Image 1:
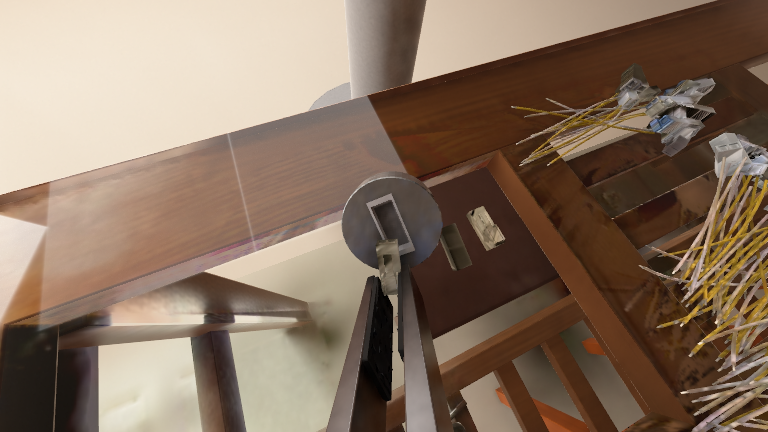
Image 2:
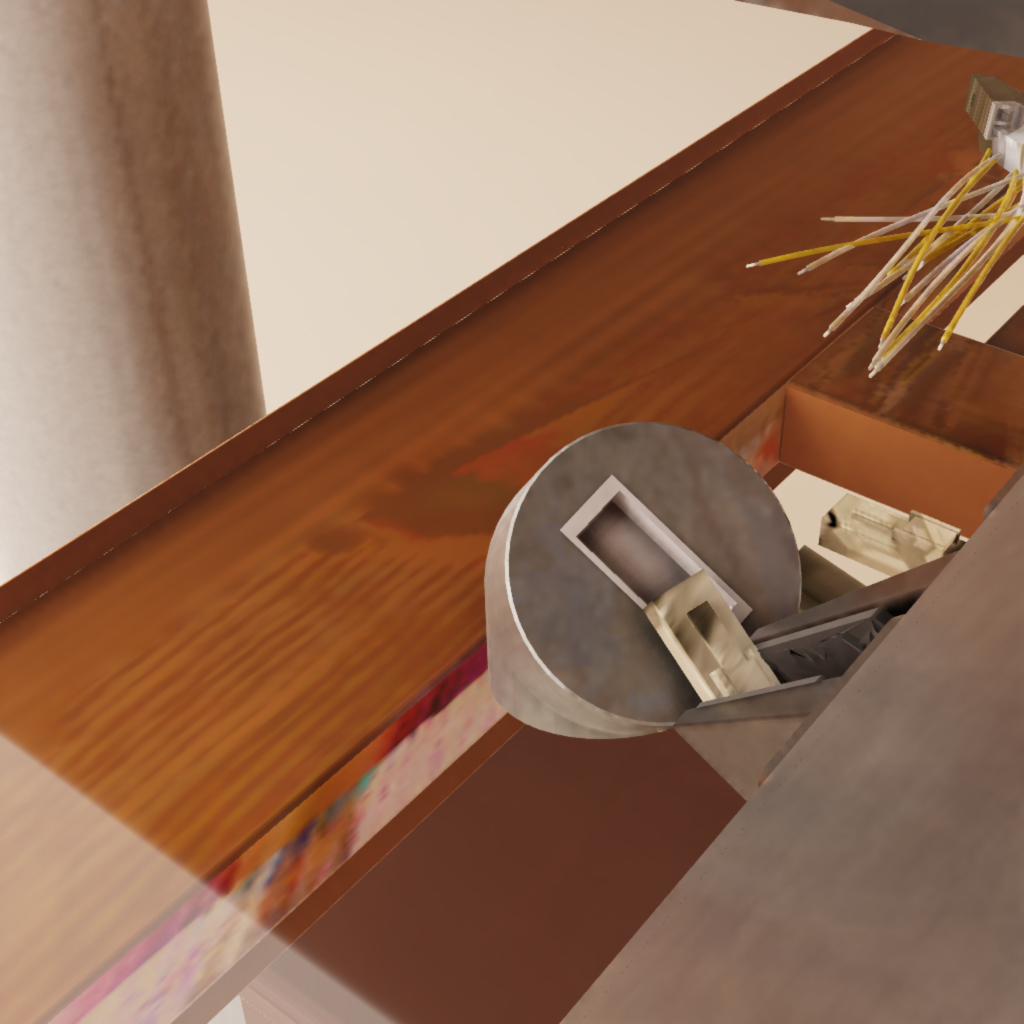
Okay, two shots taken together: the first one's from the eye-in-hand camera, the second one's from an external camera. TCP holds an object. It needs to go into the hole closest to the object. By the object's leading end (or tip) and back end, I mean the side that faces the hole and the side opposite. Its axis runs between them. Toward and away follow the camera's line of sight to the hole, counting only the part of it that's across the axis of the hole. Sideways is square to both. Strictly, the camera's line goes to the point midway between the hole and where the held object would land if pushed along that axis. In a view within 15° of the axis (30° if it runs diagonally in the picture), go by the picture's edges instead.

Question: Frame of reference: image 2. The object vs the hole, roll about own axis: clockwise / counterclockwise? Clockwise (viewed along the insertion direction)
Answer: Clockwise
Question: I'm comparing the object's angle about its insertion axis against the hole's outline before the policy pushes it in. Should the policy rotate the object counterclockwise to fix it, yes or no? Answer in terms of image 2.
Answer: Yes.
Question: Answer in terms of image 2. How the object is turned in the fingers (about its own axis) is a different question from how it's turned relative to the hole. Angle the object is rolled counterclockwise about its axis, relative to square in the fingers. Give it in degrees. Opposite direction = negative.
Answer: -15
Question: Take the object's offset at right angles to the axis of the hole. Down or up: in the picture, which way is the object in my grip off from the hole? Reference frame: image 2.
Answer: down
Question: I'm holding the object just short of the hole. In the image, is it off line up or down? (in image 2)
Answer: down
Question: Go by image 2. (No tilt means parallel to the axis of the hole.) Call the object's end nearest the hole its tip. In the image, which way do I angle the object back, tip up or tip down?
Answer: Tip up
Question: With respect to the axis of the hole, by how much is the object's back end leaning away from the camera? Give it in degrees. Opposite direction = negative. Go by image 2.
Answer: -2
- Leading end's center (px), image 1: x=390, y=263
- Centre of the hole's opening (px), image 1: x=391, y=227
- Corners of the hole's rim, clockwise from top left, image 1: x=370, y=207, x=391, y=199, x=411, y=246, x=391, y=253
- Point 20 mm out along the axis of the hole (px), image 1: x=390, y=242
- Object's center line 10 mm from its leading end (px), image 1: x=389, y=272
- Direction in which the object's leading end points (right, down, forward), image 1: [0.09, -0.23, 0.97]
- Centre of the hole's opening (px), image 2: x=657, y=570
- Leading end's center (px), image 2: x=712, y=661
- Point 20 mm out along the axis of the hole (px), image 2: x=692, y=548
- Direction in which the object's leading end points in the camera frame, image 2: [-0.14, 0.27, 0.95]
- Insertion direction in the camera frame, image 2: [-0.20, 0.21, 0.96]
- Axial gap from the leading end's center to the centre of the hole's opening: 6 mm
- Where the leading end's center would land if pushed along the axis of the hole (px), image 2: x=700, y=666
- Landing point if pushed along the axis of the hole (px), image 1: x=390, y=258
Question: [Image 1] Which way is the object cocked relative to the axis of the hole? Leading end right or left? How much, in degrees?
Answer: Right, 2°
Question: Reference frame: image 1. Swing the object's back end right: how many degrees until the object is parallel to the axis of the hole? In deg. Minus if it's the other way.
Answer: 2
